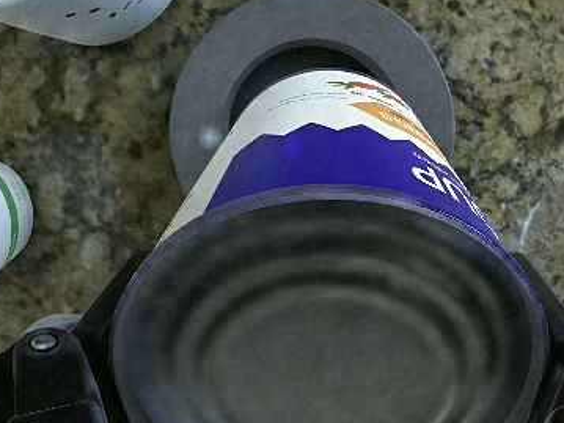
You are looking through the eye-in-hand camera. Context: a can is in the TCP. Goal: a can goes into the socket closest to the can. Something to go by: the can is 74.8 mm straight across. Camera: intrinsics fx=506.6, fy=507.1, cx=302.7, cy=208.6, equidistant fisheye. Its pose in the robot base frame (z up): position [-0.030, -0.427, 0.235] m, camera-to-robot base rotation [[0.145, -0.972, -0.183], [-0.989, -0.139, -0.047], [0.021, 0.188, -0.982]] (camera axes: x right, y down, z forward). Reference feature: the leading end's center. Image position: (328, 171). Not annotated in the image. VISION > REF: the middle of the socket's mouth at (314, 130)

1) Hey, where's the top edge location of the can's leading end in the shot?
(328, 67)
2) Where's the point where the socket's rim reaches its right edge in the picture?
(405, 131)
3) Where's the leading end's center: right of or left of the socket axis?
Right
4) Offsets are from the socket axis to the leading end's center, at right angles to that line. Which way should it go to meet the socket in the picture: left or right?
Left
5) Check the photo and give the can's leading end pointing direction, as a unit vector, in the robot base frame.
[0.23, -0.03, -0.97]
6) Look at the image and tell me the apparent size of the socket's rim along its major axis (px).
184 px
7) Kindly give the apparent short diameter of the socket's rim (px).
182 px
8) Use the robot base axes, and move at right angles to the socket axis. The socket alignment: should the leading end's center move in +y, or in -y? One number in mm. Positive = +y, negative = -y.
5.4
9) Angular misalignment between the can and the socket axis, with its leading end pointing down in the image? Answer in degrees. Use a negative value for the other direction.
-13
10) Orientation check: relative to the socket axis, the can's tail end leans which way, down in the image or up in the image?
Down
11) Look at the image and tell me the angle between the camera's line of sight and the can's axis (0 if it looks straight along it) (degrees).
20 deg
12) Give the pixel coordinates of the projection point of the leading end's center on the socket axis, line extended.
(318, 134)
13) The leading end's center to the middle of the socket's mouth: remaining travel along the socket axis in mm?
Can't tell exactly when looking along the axis: probably 18 to 40 mm. A side view would settle it.
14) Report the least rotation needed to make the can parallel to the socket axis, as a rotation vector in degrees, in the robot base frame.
[2, 13, 0]
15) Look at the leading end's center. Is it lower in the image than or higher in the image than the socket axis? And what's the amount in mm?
Lower, 13.4 mm
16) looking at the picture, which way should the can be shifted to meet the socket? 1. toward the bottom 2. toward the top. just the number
2
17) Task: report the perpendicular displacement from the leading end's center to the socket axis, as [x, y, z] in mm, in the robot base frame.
[12.7, 5.4, 0.0]
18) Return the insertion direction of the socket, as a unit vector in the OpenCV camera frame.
[-0.02, -0.19, 0.98]
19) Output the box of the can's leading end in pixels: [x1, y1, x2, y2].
[224, 67, 430, 262]
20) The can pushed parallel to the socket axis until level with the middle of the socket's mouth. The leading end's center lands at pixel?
(322, 161)
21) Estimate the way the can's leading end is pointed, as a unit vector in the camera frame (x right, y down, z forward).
[0.04, -0.41, 0.91]
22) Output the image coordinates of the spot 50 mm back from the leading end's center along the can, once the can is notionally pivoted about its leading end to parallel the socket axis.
(341, 193)
